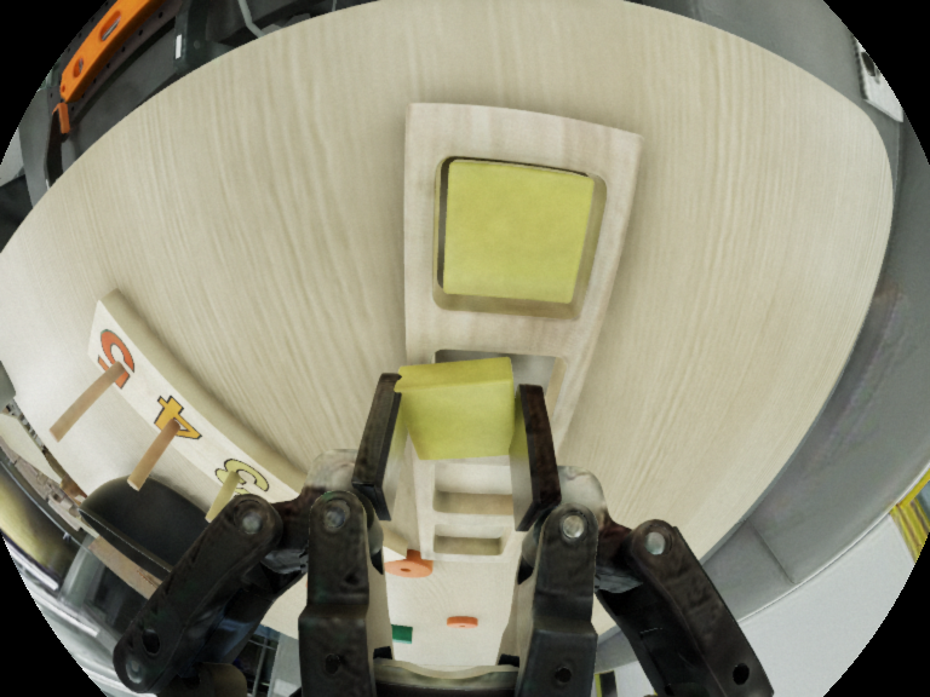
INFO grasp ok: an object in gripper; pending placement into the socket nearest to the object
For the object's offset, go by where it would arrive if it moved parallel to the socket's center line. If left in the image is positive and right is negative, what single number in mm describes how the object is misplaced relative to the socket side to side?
+10.2 mm
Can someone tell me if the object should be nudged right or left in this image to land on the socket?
It should be nudged right.
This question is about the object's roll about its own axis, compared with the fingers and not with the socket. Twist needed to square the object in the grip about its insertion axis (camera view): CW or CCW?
CW
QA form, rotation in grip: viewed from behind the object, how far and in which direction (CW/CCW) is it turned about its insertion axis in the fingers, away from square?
12° CCW
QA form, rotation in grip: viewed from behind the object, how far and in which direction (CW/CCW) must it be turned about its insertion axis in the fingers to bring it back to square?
12° CW
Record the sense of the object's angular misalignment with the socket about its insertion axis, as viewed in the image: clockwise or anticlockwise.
anticlockwise
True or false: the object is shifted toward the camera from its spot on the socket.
True
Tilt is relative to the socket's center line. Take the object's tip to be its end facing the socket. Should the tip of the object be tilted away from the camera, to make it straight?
Yes
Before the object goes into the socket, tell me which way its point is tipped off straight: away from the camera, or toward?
Toward
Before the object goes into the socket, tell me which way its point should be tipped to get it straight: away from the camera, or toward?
Away
